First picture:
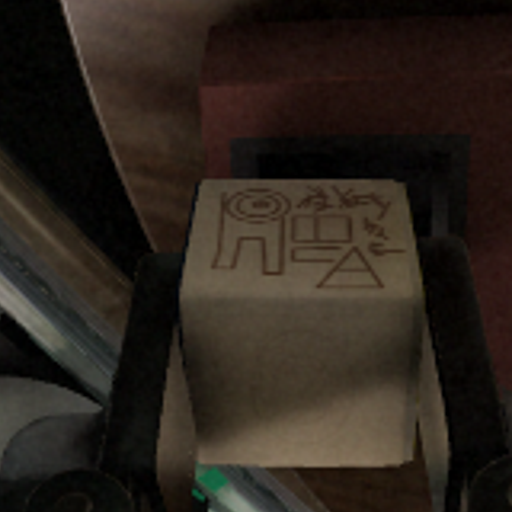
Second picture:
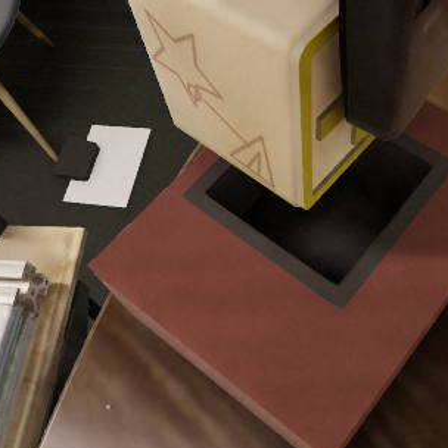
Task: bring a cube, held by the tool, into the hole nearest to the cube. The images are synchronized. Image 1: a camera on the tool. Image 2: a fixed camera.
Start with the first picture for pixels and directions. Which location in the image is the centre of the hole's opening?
(352, 236)
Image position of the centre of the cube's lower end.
(302, 260)
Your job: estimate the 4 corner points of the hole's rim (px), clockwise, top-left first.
(250, 155), (450, 147), (442, 308), (262, 316)
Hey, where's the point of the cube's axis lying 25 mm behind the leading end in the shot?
(302, 362)
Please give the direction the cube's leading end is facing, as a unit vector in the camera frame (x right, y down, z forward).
[0.03, -0.44, 0.90]
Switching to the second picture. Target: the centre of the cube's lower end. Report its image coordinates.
(288, 114)
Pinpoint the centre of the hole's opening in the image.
(317, 179)
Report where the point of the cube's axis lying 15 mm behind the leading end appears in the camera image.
(285, 37)
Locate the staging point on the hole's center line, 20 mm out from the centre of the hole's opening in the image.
(320, 97)
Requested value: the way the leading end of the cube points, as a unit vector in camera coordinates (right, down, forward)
[0.08, 0.42, 0.91]
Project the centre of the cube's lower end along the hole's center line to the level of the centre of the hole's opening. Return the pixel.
(290, 152)
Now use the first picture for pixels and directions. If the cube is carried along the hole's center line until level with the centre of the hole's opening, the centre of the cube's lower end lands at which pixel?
(301, 226)
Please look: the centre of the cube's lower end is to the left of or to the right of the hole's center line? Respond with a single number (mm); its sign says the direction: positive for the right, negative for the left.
-8.2
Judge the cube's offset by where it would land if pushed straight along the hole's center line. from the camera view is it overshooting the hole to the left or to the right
to the left
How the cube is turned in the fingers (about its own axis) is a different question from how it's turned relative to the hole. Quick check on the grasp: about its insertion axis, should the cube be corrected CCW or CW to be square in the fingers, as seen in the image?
CCW
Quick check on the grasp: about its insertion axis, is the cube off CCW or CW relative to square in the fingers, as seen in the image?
CW
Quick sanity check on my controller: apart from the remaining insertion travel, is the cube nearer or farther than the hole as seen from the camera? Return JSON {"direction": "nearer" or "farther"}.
{"direction": "nearer"}
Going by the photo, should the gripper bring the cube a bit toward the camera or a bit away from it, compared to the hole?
A bit away from the camera, 2.5 mm.
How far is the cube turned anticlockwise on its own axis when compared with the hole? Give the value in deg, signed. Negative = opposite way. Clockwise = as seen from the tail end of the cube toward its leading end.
-1
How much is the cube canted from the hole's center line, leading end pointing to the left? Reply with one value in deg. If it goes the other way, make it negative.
0
